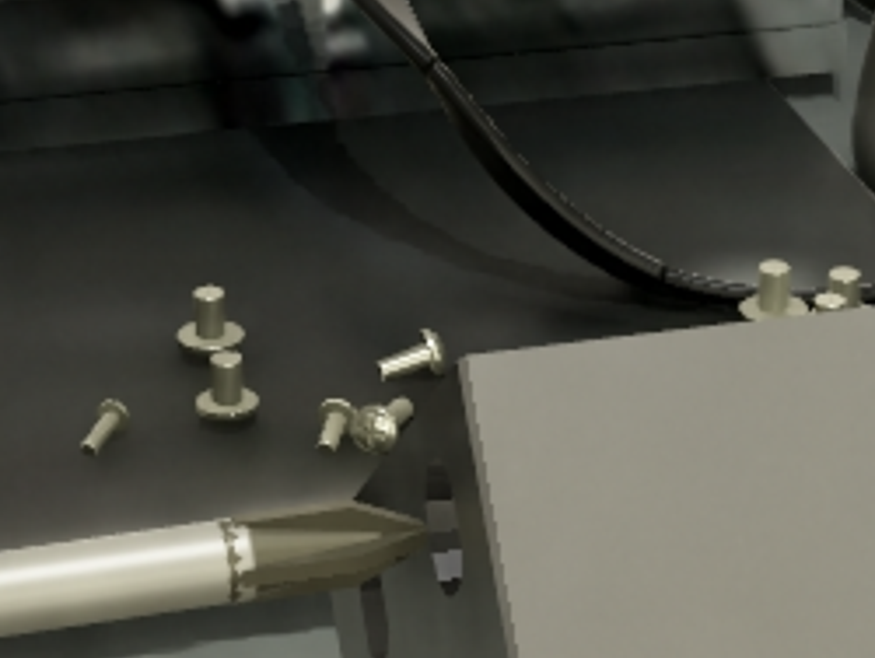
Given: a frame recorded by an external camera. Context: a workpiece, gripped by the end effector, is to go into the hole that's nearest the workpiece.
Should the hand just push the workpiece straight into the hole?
Yes. It's lined up and straight, so push it straight in.
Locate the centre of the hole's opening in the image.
(443, 528)
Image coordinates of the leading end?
(424, 533)
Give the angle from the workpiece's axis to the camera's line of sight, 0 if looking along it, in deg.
79
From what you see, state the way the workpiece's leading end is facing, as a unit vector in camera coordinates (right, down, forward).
[0.96, -0.14, 0.24]
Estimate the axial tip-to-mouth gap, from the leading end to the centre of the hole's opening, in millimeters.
1.3
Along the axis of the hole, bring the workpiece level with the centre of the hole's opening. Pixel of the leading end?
(444, 530)
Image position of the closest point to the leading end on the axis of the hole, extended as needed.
(424, 530)
